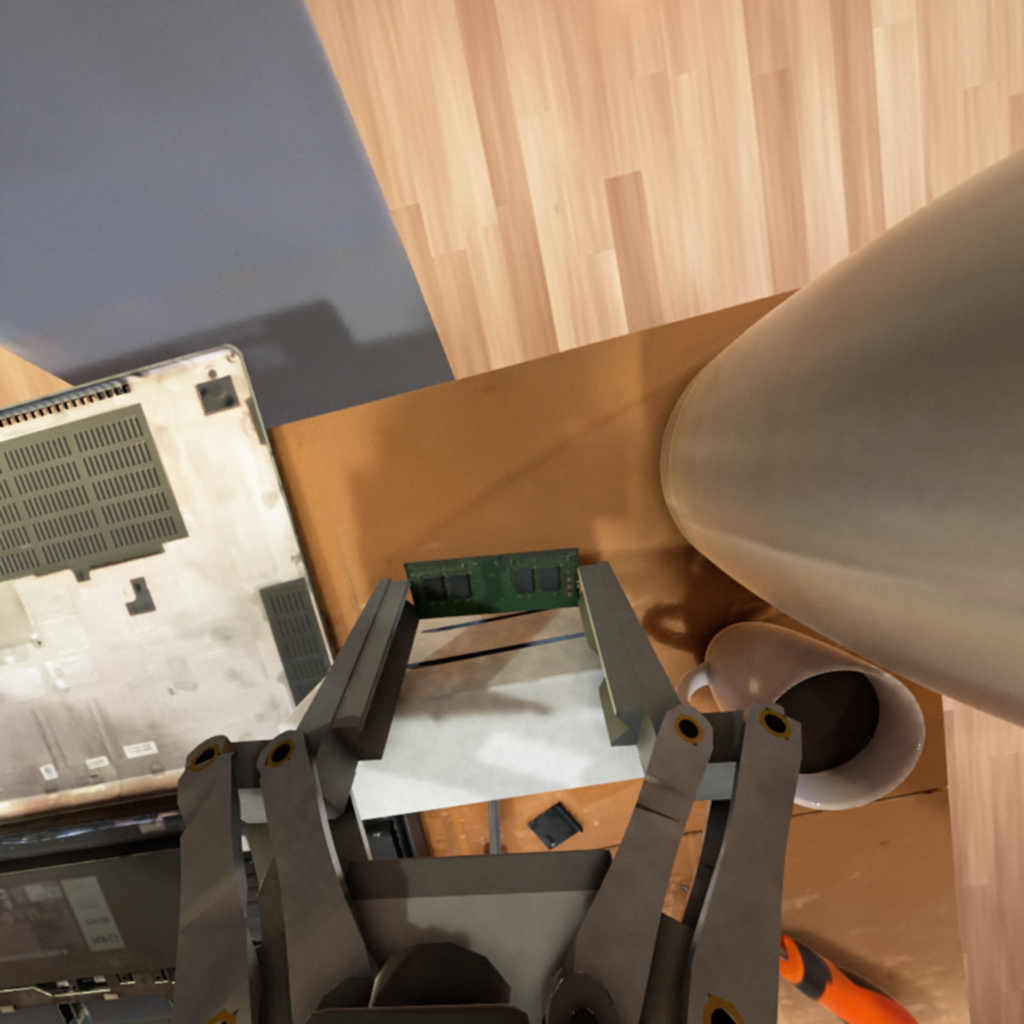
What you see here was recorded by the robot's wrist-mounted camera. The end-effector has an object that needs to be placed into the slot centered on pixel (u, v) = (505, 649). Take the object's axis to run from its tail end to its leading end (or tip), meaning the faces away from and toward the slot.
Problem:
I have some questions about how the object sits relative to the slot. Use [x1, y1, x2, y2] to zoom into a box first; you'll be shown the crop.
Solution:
[360, 420, 720, 780]
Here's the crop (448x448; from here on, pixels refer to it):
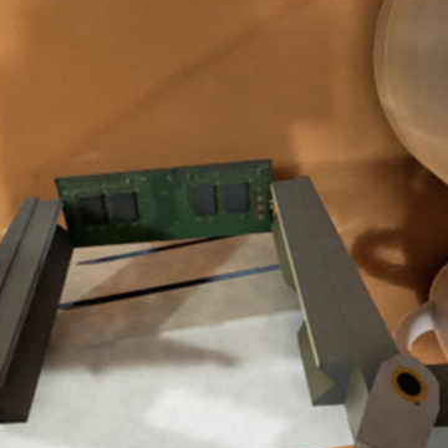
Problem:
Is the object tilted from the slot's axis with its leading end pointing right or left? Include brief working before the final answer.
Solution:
Leading end at (172, 240)
20 mm back along its center line: (165, 191)
If it were straight, that would be at (159, 185)
The difference has a component of 4.2 px right
At about 2.99 px/mm, that's 4.2 / 2.99 = 1.4 mm
Its tail end leans asin(1.4 / 20) = 4° that way, so its leading end points left
Answer: left
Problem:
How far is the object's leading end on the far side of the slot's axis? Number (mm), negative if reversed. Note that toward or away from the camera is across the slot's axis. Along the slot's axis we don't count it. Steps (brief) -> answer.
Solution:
Leading end at (172, 240), slot at (181, 285)
Gap along the axis ≈ 10.6 mm
Pushed straight in, it lands at (178, 268)
Its miss has a component of 17.5 px to the far side
Scale that way ≈ 1.47 px/mm
Offset = 17.5 / 1.47 = 11.9 mm
Answer: +11.9
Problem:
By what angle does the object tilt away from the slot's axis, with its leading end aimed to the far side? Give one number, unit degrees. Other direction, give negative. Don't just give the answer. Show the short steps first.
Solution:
If it were straight, the object would be seen about 67° from end-on
It's seen about 51° from end-on
Its tail end leans 67 - 51 = 16° to the near side, so its leading end points to the far side
Answer: +16
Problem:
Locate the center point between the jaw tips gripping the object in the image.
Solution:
(169, 194)
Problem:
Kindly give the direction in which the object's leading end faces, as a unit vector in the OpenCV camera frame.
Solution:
[0.10, 0.92, 0.38]
